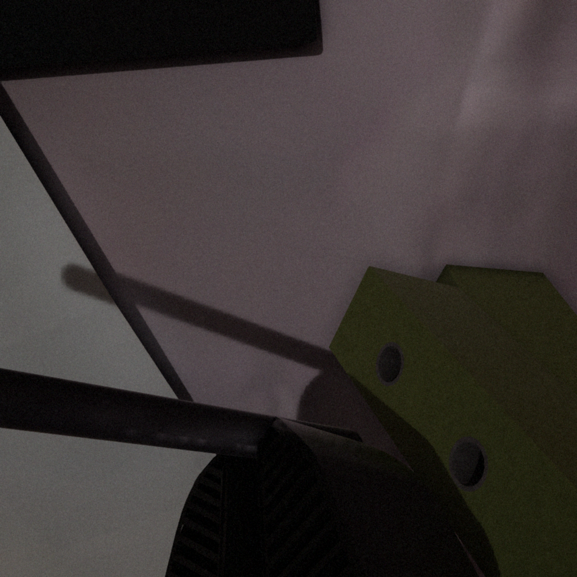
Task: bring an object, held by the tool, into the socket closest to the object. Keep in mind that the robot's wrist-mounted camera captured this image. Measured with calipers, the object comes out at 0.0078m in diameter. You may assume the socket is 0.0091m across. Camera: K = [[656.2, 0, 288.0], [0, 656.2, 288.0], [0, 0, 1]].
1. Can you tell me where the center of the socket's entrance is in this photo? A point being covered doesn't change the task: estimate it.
(467, 463)
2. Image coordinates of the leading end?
(351, 449)
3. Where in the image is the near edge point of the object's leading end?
(366, 451)
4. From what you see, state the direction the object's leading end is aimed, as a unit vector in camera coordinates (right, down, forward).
[0.74, 0.25, 0.62]
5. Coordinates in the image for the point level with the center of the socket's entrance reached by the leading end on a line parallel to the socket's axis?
(439, 456)
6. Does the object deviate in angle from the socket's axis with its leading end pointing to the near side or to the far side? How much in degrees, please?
far side, 11°
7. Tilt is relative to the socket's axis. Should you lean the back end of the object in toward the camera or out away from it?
away
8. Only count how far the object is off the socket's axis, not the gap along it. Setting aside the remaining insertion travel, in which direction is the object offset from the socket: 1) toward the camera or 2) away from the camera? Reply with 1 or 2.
2
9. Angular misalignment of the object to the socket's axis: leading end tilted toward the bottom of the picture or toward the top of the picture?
down
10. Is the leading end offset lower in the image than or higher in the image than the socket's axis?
higher
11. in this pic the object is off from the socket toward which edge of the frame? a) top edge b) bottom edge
a
